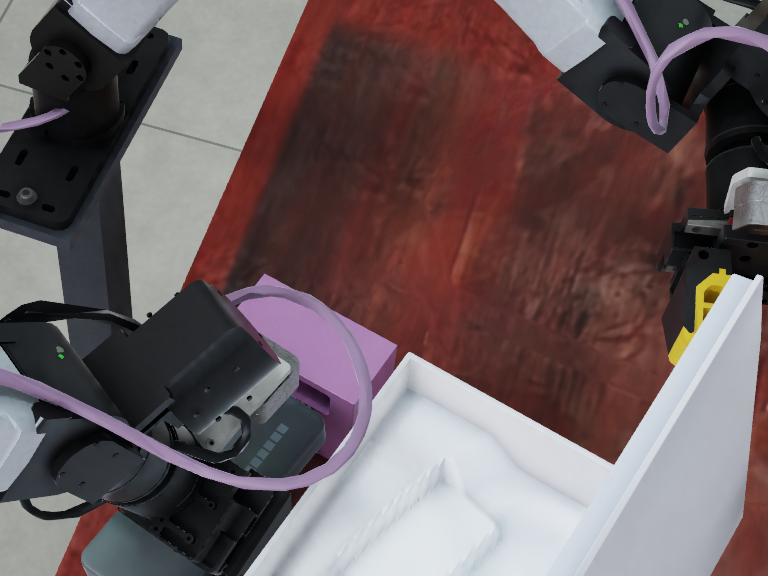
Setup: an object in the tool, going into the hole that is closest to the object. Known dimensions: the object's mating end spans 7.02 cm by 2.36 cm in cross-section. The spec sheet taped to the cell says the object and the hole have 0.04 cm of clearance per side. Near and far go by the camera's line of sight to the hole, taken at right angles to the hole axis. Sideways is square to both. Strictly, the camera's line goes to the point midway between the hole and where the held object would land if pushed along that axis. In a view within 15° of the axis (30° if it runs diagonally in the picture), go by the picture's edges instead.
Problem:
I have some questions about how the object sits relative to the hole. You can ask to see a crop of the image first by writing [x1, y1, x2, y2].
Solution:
[110, 250, 420, 560]
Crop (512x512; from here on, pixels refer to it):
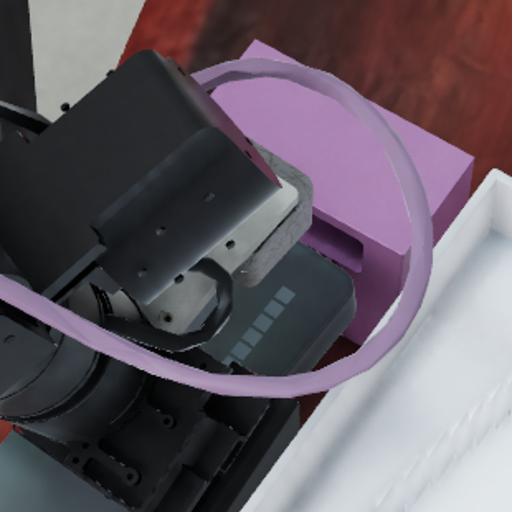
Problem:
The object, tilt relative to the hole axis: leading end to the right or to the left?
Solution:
Right
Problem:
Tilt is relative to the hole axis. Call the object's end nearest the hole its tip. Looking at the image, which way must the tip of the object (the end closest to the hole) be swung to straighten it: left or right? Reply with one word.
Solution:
left
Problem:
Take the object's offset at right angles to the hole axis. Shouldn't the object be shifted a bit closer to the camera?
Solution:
Yes
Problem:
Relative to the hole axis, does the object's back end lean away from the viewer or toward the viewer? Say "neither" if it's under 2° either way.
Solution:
Away
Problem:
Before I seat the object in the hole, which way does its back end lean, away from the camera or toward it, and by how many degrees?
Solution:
Away from the camera, by 8.4 degrees.
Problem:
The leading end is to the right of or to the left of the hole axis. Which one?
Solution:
Right
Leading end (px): (293,245)
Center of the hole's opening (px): (285,216)
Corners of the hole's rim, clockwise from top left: (209,157), (364,242), (361,274), (209,190)
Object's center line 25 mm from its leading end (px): (253,293)
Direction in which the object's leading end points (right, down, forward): [0.59, -0.71, 0.39]
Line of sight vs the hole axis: 63.1°
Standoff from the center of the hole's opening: 7.2 mm
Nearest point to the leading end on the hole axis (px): (275,229)
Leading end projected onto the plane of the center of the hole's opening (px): (302,232)
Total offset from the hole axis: 9.7 mm
